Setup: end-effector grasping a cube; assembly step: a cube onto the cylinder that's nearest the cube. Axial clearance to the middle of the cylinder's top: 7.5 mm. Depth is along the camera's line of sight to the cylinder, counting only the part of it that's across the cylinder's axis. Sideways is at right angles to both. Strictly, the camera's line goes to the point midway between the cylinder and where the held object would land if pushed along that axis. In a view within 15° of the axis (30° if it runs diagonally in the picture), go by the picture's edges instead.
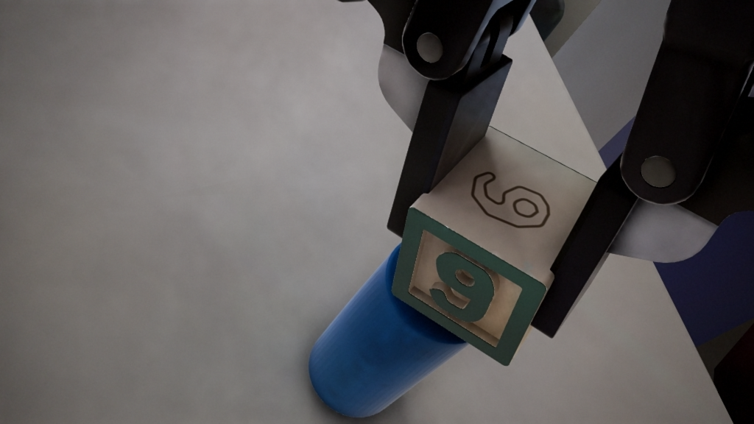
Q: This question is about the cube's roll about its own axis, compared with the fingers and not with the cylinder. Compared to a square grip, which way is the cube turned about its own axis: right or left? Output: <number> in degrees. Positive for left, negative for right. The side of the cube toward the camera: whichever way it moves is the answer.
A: -2
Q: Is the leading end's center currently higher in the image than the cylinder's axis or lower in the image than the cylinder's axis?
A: lower
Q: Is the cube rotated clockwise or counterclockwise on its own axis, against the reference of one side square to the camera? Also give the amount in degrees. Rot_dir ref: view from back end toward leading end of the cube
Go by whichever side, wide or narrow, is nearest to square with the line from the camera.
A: clockwise, 13 degrees
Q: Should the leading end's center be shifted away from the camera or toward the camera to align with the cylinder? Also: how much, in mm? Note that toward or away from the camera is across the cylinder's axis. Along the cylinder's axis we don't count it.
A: toward, 2.1 mm
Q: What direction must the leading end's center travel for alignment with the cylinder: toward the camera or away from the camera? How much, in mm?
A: toward, 2.1 mm
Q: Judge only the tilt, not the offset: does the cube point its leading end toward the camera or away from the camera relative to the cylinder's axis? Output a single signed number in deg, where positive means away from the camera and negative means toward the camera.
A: 6
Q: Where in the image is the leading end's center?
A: (481, 284)
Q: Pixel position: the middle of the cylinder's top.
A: (444, 284)
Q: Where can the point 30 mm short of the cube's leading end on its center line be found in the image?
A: (514, 198)
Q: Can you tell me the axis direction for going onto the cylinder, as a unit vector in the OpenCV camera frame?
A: [-0.37, 0.50, 0.78]
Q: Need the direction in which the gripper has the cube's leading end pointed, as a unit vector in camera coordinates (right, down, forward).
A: [-0.10, 0.64, 0.76]
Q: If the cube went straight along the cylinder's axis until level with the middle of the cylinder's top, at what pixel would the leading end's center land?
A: (465, 297)
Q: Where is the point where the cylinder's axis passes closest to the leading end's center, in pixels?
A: (459, 270)
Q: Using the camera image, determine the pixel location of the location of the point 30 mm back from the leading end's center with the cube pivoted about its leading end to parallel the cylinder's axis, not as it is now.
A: (556, 219)
